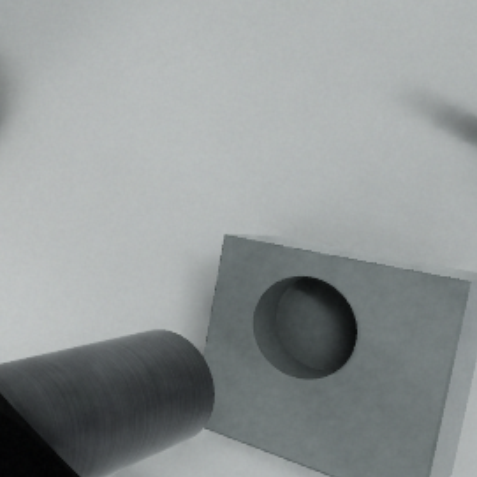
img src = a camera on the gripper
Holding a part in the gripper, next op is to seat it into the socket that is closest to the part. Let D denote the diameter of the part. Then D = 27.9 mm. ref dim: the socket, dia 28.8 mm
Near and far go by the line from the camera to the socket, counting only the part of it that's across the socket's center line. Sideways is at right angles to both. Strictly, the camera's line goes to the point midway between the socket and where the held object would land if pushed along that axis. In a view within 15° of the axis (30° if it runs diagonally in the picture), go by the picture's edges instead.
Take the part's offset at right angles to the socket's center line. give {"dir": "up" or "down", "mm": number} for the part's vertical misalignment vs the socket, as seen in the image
{"dir": "down", "mm": 5}
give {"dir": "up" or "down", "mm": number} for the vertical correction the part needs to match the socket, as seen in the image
{"dir": "up", "mm": 5}
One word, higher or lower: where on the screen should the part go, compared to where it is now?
higher
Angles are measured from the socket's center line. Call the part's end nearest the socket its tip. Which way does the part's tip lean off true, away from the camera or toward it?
Toward
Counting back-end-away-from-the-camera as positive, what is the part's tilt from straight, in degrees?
3 degrees
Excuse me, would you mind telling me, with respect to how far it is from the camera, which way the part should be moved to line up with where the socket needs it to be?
Nearer the camera
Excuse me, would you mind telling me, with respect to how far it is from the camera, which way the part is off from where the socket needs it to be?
Too far from the camera
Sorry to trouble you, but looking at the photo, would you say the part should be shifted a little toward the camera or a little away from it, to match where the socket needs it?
toward
